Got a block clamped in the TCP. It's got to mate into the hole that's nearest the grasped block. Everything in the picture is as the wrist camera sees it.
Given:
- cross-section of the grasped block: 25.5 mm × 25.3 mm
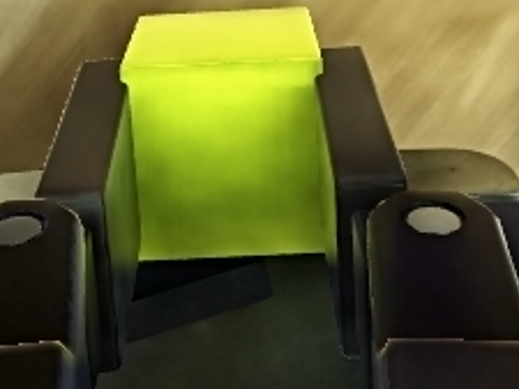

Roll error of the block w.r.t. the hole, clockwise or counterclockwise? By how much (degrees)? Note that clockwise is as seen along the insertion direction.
clockwise, 4.9 deg

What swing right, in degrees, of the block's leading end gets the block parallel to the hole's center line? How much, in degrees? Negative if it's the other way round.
+15.2

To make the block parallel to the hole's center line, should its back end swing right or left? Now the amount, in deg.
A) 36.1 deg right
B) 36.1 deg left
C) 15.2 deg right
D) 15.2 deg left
D

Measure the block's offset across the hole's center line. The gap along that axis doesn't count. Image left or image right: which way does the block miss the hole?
Image right

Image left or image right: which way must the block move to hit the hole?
Image left

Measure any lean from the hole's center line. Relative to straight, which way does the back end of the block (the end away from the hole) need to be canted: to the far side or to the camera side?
Camera side

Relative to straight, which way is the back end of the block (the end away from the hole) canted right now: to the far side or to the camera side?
Far side

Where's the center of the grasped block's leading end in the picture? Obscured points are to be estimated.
(232, 213)

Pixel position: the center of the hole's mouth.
(159, 262)

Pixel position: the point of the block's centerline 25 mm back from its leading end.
(222, 44)

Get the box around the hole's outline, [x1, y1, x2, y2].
[52, 175, 273, 368]

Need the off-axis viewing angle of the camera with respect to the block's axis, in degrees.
64.0 deg

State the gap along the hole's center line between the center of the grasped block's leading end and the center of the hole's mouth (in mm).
4.6 mm

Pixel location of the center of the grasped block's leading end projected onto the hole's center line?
(149, 236)

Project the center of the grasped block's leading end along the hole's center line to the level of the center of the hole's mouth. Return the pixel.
(242, 239)

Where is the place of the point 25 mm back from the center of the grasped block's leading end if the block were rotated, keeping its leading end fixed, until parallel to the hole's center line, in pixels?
(178, 60)

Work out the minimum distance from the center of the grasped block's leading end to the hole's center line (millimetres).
12.5 mm
